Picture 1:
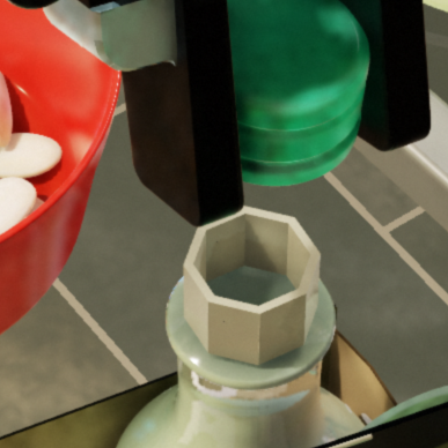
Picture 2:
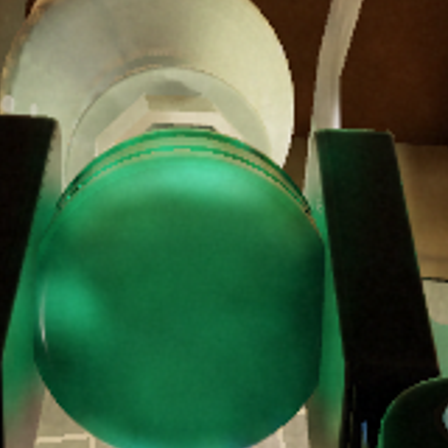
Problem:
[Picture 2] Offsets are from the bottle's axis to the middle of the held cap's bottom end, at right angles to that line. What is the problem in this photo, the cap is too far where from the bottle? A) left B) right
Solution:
A
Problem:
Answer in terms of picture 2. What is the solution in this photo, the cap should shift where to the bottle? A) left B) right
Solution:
B
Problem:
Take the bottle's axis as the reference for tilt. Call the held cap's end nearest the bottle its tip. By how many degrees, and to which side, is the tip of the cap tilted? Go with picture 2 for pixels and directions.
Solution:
5° to the right
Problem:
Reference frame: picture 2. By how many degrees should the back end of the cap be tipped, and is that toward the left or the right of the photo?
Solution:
5°, toward the right.
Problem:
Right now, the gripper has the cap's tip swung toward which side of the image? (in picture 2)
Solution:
Right
